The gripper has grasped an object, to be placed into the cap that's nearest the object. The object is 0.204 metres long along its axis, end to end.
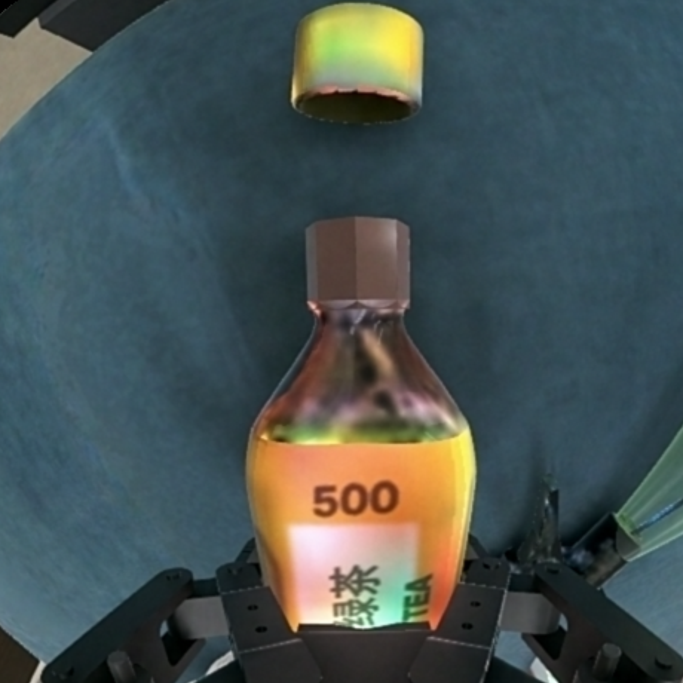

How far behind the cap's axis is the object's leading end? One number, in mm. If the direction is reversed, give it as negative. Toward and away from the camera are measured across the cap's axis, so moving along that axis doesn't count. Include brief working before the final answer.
Leading end at [357, 226], cap at [356, 108]
Gap along the axis ≈ 34.0 mm
Pushed straight in, it lands at [362, 111]
Its miss has a component of 2.1 px away from the viewer
Scale that way ≈ 1.07 px/mm
Offset = 2.1 / 1.07 = 2.0 mm
So: 2.0
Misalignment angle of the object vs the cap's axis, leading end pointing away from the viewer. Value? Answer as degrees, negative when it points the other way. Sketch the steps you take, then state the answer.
If it were straight, the object would be seen about 88° from end-on
It's seen about 79° from end-on
Its tail end leans 88 - 79 = 9° toward the viewer, so its leading end points away from the viewer
So: 9
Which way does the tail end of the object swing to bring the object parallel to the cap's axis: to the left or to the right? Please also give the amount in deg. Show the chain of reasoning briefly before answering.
Leading end at [357, 226]
50 mm back along its center line: [360, 402]
If it were straight, that would be at [349, 393]
The difference has a component of 10.6 px to the right
At about 3.37 px/mm, that's 10.6 / 3.37 = 3.1 mm
Its tail end leans asin(3.1 / 50) = 4° that way, so its leading end points to the left
So: 4° left
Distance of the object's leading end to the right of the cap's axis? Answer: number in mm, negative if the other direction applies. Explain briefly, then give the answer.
Leading end at [357, 226], cap at [356, 108]
Gap along the axis ≈ 34.0 mm
Pushed straight in, it lands at [362, 111]
Its miss has a component of 6.4 px to the right
Scale that way ≈ 3.88 px/mm
Offset = 6.4 / 3.88 = 1.6 mm
So: 1.6
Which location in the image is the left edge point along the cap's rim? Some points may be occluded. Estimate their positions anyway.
[299, 108]
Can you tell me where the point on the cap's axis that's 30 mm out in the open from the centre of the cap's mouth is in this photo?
[351, 211]
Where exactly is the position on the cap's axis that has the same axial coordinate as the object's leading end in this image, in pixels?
[350, 226]
